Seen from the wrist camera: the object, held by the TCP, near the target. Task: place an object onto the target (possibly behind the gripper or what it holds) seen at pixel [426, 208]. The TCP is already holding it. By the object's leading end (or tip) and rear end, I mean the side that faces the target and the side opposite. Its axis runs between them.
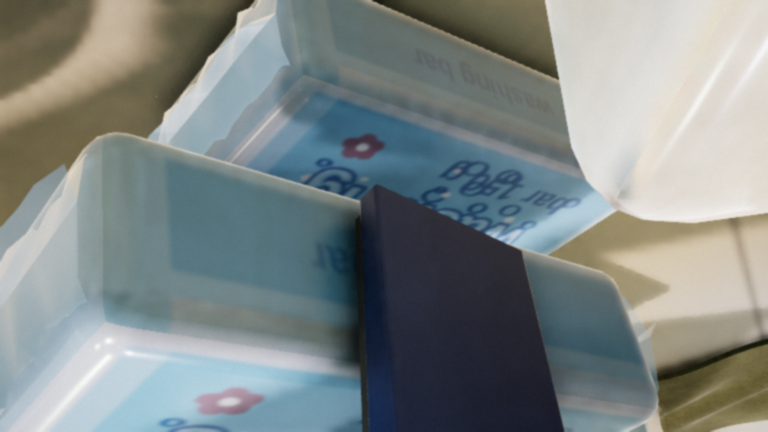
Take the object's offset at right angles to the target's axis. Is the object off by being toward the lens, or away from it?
Toward the lens, 32.7 mm.

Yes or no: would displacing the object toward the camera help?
No

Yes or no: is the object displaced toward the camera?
Yes

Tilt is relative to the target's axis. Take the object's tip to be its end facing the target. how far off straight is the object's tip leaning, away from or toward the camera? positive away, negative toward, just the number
+4°

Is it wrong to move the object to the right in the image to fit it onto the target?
No
